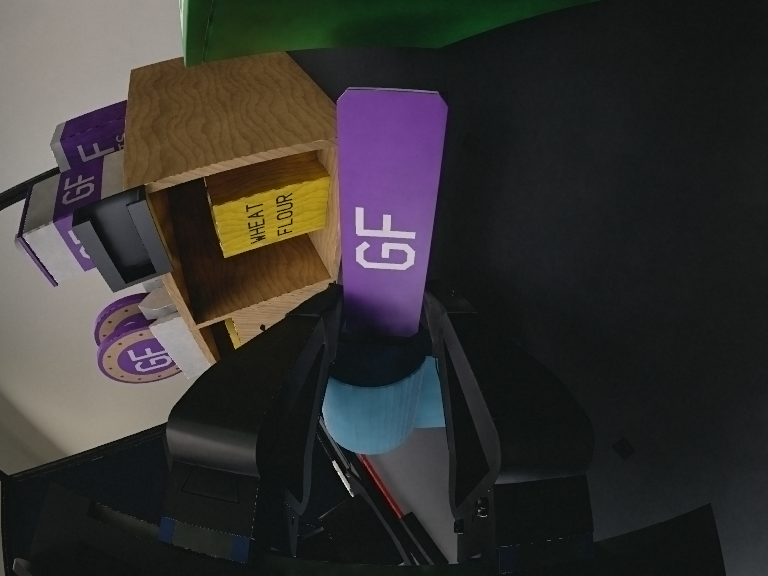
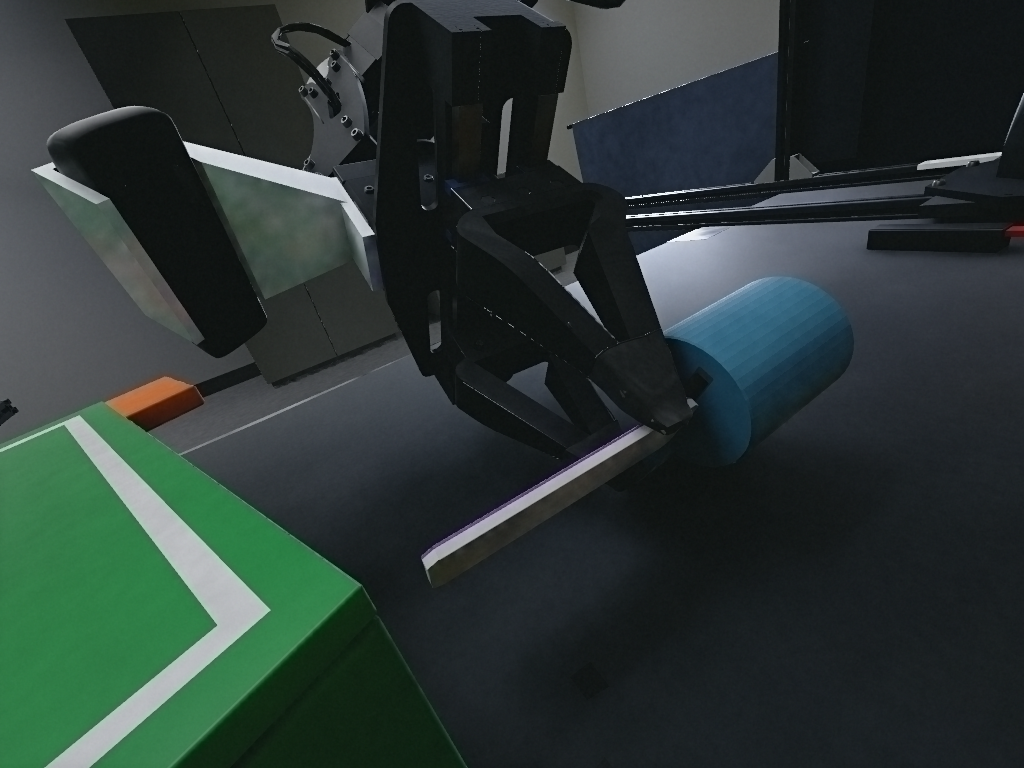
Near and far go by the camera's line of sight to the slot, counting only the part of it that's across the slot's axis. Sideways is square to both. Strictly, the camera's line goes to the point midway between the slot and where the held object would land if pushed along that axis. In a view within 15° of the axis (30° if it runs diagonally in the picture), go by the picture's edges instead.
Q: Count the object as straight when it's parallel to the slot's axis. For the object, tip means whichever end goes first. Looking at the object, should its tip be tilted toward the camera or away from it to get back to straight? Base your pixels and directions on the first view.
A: toward

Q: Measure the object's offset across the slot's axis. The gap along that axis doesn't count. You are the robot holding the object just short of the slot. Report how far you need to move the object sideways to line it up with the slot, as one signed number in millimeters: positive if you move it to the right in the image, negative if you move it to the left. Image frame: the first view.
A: -4.5 mm

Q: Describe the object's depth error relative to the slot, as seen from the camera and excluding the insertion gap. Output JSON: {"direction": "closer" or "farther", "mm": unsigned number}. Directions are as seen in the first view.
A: {"direction": "farther", "mm": 2.5}

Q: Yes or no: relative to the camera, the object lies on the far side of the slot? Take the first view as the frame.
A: Yes
